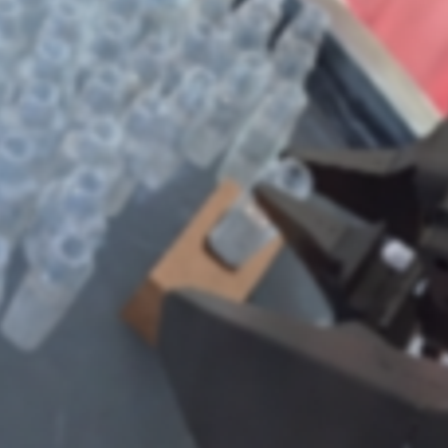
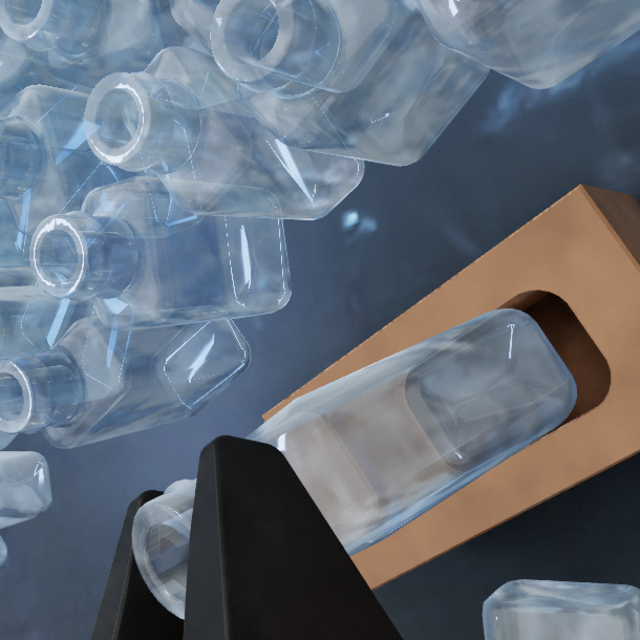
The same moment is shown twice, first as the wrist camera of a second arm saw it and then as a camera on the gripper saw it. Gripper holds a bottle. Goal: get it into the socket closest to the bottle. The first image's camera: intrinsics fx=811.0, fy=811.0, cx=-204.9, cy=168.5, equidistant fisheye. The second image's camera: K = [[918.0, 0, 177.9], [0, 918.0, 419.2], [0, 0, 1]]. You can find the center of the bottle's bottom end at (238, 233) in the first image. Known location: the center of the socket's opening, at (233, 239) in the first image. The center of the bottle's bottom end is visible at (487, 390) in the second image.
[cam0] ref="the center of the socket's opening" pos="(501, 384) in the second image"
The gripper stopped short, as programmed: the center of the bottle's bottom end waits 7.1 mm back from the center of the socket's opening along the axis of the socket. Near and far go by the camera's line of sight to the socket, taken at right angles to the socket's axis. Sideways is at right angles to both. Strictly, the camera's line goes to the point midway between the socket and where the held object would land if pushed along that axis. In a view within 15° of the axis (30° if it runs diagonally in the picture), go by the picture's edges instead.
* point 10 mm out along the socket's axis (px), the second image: (484, 391)
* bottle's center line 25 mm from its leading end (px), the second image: (411, 432)
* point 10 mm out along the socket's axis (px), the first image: (241, 230)
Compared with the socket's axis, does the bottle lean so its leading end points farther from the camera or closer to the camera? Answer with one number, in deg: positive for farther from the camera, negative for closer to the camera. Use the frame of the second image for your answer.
-15
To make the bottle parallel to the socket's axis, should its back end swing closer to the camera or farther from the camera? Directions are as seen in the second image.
closer
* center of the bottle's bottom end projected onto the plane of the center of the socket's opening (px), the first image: (232, 240)
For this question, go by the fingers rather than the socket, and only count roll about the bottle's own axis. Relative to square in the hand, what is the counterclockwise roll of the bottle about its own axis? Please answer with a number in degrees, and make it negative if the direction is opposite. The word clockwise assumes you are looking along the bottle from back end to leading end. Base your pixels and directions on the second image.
1
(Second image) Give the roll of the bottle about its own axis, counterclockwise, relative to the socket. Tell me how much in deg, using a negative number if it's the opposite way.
-1
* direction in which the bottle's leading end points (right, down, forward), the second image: [0.73, -0.31, 0.61]
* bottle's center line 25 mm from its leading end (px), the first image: (253, 218)
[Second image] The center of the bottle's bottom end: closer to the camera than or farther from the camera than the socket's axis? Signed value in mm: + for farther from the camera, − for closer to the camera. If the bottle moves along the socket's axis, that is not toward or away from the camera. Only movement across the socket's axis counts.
0.4
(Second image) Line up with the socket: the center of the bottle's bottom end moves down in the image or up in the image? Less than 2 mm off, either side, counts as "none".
none
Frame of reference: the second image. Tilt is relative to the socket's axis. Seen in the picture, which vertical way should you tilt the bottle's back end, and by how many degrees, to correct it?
Up, 5°
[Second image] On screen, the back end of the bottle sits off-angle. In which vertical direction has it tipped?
Down
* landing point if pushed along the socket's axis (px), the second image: (499, 385)
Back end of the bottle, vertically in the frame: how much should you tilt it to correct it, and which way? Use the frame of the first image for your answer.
3°, up
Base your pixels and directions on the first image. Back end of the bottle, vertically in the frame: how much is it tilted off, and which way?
3°, down
